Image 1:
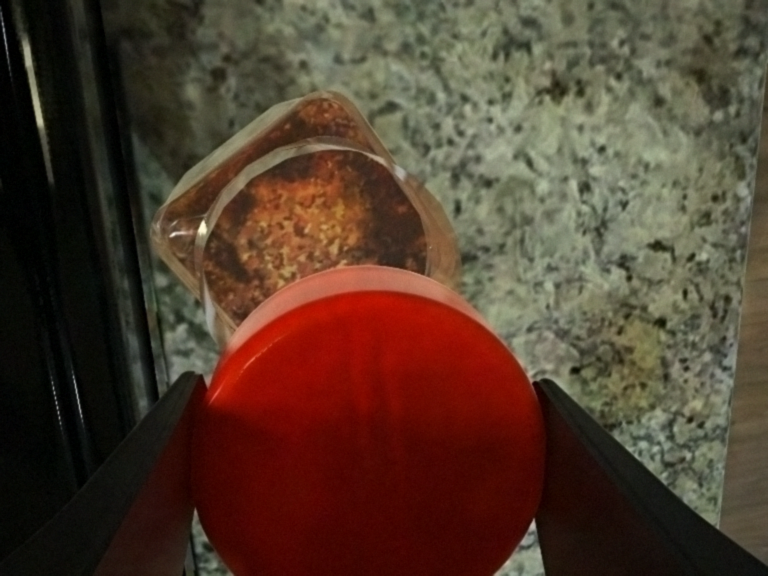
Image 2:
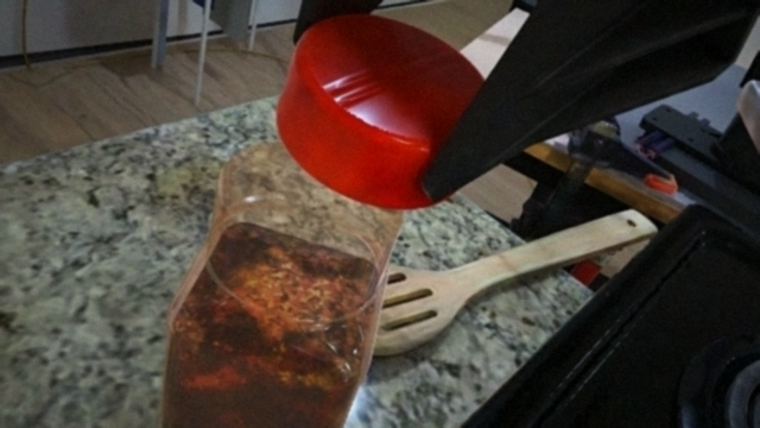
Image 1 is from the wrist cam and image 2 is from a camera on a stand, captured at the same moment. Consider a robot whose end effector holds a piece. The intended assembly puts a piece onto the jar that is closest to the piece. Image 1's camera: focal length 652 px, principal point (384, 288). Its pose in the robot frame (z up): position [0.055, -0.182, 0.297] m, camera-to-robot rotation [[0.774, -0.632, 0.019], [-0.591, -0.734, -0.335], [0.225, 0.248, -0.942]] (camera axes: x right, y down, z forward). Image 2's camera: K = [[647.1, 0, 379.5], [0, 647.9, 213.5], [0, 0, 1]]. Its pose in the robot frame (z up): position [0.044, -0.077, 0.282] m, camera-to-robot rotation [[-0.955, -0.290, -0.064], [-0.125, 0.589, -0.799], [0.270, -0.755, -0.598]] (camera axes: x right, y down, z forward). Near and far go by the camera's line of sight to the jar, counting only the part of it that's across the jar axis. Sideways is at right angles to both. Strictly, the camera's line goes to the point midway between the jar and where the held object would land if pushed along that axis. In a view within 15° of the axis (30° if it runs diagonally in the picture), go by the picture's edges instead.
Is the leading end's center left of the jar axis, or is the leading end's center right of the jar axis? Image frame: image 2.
right
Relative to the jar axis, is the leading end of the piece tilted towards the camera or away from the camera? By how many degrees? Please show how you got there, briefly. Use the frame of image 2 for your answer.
Leading end at (375, 135)
20 mm back along its center line: (398, 79)
If it were straight, that would be at (394, 73)
The difference has a component of 4.3 px towards the camera
At about 1.63 px/mm, that's 4.3 / 1.63 = 2.6 mm
Its tail end leans asin(2.6 / 20) = 7° that way, so its leading end points away from the camera
=> away, 7°
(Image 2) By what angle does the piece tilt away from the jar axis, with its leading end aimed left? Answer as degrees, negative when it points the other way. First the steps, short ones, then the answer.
Leading end at (375, 135)
20 mm back along its center line: (398, 79)
If it were straight, that would be at (394, 73)
The difference has a component of 4.8 px right
At about 3.77 px/mm, that's 4.8 / 3.77 = 1.3 mm
Its tail end leans asin(1.3 / 20) = 4° that way, so its leading end points left
=> 4
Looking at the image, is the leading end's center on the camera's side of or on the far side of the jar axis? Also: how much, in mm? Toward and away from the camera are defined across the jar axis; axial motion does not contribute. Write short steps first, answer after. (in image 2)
Image 2: leading end at (375, 135), jar at (314, 193)
Image 1: leading end at (364, 417), jar at (337, 285)
Let g be the gap along the axis, d the offset away from image 2's camera, and s the offset to the right in image 2
s ≈ 11.6 mm
In image 2 it looks 20.4 mm out along the axis: 0.8 g + 0.6 d - 0.02 s = 20.4
In image 1 it looks 23.2 mm out along the axis: 0.29 g + 0.95 d + 0.12 s = 23.2
Solving: g = 11.1 mm, d = 19.6 mm
=> far side, 19.6 mm
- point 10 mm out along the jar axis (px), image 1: (346, 299)
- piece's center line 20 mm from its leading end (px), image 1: (373, 466)
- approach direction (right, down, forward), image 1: [-0.23, -0.25, 0.94]
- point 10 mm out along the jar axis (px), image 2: (322, 163)
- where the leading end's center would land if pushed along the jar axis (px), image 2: (364, 166)
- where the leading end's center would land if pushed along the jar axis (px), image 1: (353, 392)
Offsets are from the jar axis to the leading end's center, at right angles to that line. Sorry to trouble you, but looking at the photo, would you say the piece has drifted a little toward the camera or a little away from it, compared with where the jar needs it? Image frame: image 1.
away
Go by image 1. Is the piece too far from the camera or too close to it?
Too far from the camera, by 21.6 mm.
